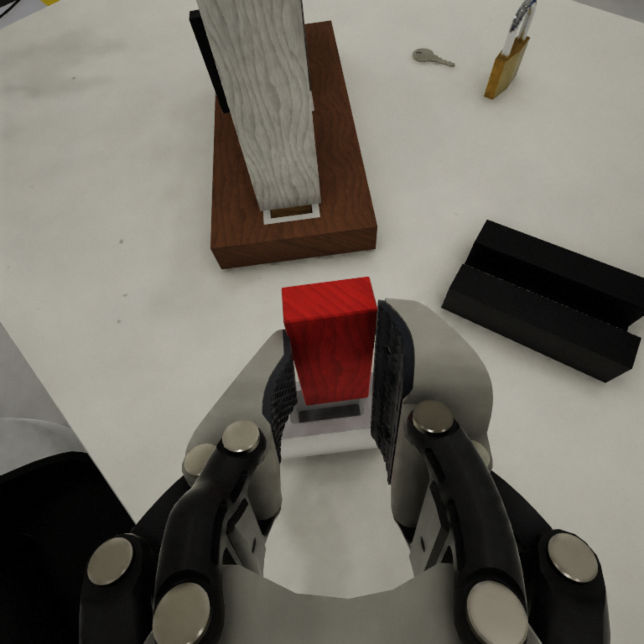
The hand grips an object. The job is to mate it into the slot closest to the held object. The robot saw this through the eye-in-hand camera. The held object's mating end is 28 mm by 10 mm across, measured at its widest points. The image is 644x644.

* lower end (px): [336, 396]
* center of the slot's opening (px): [325, 403]
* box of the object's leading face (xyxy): [304, 387, 368, 406]
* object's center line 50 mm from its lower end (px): [330, 332]
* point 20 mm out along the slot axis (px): [322, 389]
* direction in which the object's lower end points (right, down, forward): [0.07, 0.60, 0.80]
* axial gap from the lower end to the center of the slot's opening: 0.9 mm
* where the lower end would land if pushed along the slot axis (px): [336, 397]

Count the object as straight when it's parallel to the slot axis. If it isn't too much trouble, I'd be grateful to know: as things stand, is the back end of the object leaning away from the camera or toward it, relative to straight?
Away

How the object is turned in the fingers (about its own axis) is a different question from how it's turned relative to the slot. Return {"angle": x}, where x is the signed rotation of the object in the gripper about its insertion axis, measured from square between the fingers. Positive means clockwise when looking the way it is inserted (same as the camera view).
{"angle": -6}

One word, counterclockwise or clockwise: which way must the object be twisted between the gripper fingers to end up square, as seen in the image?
clockwise

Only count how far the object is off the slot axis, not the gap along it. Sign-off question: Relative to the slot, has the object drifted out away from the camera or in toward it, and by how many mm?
Out away from the camera, 1.6 mm

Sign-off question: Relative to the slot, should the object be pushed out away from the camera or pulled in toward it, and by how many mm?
In toward the camera, 1.6 mm

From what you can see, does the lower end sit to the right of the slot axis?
yes

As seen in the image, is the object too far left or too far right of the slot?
Too far right

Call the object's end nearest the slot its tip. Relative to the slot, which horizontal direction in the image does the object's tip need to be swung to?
Right

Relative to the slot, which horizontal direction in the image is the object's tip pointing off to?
Left
